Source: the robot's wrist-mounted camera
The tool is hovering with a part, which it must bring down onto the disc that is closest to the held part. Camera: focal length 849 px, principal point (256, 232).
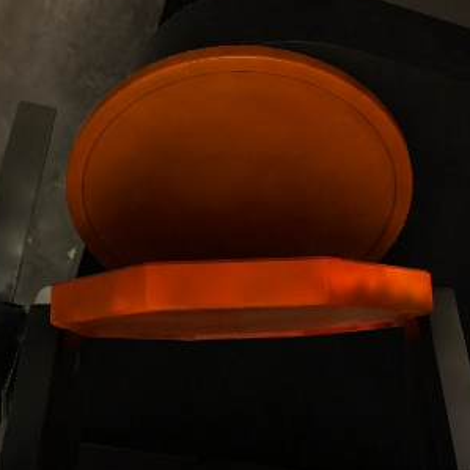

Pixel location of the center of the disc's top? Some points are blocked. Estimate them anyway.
(239, 203)
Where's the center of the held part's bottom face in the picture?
(243, 287)
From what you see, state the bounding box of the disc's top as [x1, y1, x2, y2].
[65, 56, 412, 314]
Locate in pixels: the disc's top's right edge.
(412, 200)
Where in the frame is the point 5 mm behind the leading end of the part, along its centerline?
(244, 314)
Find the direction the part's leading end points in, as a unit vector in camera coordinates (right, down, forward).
[-0.03, -0.98, 0.19]
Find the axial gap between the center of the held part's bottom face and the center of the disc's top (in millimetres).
17.4
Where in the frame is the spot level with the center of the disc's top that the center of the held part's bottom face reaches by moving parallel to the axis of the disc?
(241, 219)
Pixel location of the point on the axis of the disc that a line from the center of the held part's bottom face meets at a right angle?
(240, 271)
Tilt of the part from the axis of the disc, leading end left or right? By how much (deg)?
1° left
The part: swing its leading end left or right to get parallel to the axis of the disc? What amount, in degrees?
1° right
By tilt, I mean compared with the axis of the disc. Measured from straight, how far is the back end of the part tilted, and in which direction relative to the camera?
34°, away from the camera
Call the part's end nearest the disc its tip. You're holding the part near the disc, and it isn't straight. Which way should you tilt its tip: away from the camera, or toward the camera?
away
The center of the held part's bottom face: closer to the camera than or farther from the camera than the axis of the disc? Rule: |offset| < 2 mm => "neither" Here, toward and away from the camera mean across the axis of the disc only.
Farther
